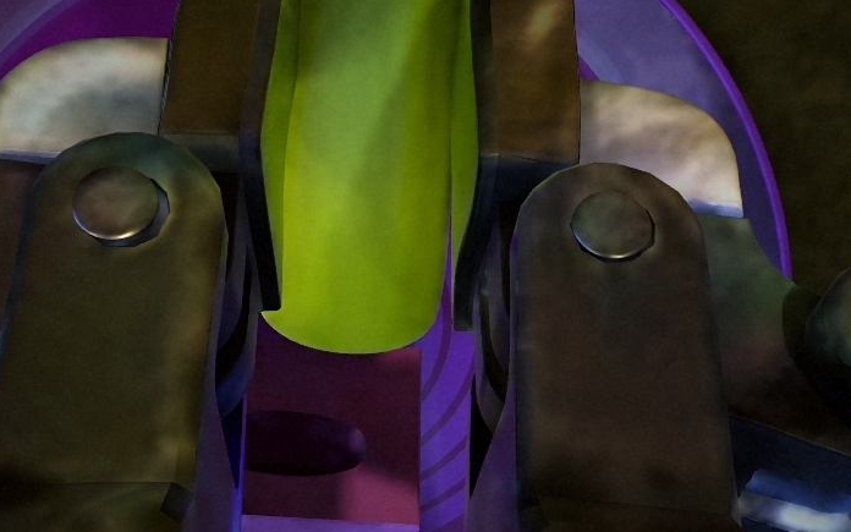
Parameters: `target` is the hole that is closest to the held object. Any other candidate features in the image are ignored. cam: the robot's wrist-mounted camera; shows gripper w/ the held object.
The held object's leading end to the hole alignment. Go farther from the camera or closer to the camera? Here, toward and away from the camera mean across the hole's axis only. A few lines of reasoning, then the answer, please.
Leading end at [345, 342], hole at [286, 442]
Gap along the axis ≈ 35.5 mm
Pushed straight in, it lands at [331, 459]
Its miss has a component of 13.6 px closer to the camera
Scale that way ≈ 5.66 px/mm
Offset = 13.6 / 5.66 = 2.4 mm
Answer: Farther

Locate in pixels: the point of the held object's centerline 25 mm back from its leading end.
[356, 229]

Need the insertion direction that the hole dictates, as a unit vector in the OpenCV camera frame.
[-0.10, 0.57, 0.81]

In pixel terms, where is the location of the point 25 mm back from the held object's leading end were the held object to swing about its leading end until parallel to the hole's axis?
[358, 230]
